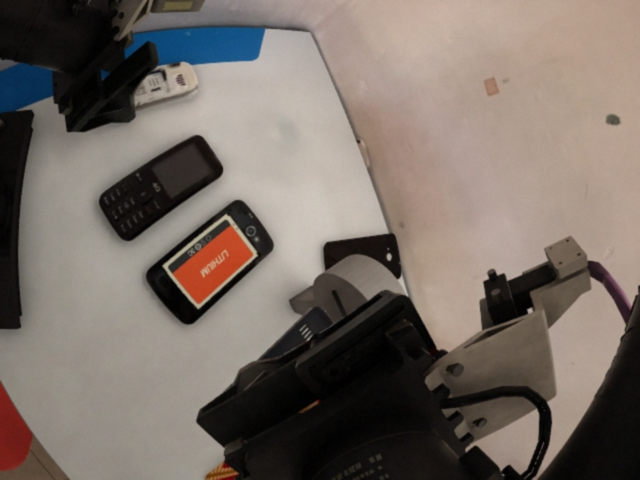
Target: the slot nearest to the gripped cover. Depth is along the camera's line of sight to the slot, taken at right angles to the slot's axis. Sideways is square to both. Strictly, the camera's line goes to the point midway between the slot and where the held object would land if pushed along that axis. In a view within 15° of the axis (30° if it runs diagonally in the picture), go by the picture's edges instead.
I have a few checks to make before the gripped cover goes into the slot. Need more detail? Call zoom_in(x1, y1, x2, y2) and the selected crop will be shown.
zoom_in(290, 270, 400, 380)
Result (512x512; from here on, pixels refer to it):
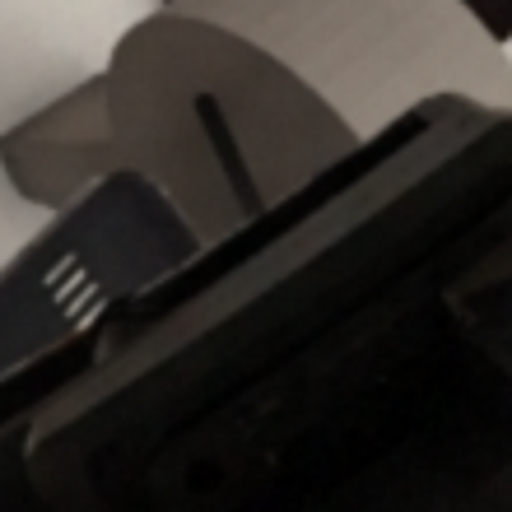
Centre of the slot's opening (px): (258, 218)
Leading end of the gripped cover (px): (205, 259)
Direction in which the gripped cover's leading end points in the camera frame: [0.59, -0.48, 0.65]
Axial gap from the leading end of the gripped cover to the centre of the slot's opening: 14.2 mm
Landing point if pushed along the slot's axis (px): (261, 215)

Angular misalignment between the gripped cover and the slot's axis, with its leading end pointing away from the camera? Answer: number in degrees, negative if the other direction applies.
6

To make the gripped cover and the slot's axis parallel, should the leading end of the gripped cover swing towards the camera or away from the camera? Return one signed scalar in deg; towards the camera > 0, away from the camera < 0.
6

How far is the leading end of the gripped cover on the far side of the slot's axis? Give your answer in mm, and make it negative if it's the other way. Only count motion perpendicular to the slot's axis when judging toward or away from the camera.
-1.8

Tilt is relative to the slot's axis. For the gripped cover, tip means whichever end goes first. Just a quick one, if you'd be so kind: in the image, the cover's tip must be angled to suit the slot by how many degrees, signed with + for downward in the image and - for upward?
+9°

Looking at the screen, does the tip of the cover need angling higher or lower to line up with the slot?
Lower

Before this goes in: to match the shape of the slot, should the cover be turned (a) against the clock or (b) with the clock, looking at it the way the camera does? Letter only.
b
